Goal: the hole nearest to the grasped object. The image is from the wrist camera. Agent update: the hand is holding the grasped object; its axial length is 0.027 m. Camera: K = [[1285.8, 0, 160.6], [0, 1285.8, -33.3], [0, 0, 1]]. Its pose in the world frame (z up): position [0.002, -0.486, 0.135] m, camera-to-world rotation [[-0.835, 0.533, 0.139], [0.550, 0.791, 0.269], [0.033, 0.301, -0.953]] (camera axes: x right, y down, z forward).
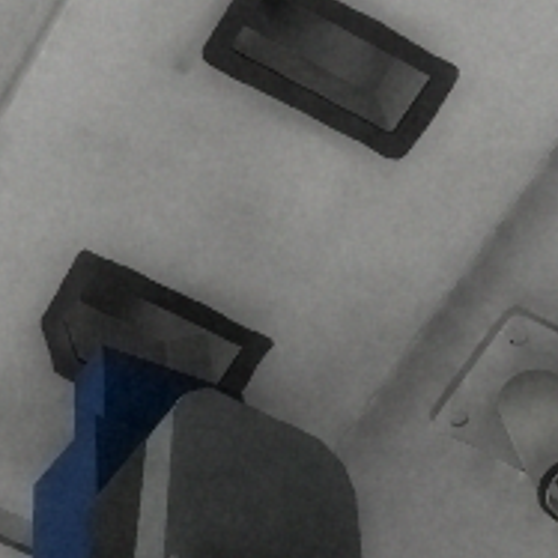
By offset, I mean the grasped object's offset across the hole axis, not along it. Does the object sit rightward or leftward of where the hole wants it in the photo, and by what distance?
Rightward, 0.7 mm

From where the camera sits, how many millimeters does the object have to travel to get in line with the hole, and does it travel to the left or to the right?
0.7 mm, to the left

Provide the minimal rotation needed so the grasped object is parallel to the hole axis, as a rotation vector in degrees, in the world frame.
[14, -7, 0]

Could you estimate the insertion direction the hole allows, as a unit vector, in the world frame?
[0.00, 0.00, -1.00]

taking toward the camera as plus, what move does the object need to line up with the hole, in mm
+2.7 mm

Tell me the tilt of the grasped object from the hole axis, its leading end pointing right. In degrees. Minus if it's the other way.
-1

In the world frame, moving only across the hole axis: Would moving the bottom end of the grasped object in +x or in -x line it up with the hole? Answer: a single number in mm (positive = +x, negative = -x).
-0.8

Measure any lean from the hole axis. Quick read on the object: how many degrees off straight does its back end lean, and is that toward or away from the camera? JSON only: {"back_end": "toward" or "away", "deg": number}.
{"back_end": "away", "deg": 16}
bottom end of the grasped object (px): x=154, y=391
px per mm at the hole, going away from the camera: 8.2
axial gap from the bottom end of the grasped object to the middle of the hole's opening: 3.9 mm
